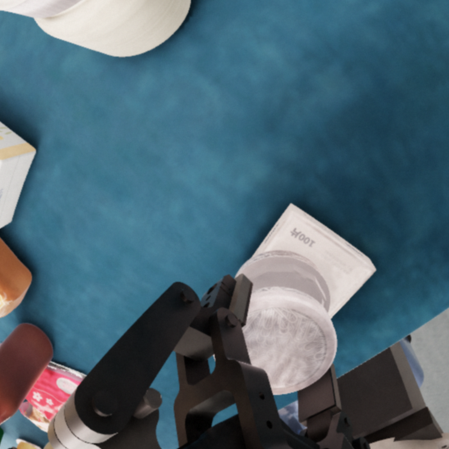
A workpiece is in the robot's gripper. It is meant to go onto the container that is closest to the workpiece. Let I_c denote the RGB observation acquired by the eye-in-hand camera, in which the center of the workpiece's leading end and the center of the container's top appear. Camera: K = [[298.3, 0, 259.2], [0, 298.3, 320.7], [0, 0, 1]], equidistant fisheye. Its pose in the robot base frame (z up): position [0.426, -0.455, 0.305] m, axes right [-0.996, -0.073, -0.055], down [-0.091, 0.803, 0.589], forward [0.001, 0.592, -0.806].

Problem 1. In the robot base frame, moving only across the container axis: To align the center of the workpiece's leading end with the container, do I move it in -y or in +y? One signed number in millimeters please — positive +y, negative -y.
-1.4

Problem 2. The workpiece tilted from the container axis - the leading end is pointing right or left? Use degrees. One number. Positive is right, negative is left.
-2.7

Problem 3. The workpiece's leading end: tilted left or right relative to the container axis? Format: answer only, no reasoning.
left

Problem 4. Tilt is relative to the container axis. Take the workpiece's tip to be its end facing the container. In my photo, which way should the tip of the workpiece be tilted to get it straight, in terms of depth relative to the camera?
Toward the camera

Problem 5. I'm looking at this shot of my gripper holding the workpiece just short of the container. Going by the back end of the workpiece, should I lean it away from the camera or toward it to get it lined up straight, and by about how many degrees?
Away from the camera, 3.8°

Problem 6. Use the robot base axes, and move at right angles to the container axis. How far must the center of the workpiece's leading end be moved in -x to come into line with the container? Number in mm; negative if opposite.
2.4

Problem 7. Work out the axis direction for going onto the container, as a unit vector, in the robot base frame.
[0.00, 0.00, -1.00]

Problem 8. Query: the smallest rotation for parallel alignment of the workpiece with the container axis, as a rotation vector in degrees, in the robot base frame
[-4, 2, 0]

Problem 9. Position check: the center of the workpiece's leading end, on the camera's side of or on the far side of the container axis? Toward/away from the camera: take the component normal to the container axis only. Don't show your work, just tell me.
far side

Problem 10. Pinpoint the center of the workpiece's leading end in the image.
(274, 340)

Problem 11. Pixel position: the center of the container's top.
(279, 311)

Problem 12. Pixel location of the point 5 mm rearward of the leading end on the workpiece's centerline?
(274, 346)

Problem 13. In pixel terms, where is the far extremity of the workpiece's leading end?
(274, 383)

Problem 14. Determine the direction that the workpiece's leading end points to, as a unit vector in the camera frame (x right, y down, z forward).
[0.01, -0.53, 0.84]

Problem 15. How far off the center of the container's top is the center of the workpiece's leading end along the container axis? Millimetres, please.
25.5 mm

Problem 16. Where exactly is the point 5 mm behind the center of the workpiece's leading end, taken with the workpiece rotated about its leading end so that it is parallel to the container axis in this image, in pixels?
(274, 347)

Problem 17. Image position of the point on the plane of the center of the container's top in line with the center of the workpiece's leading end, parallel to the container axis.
(275, 312)

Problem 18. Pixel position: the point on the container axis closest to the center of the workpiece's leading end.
(279, 339)
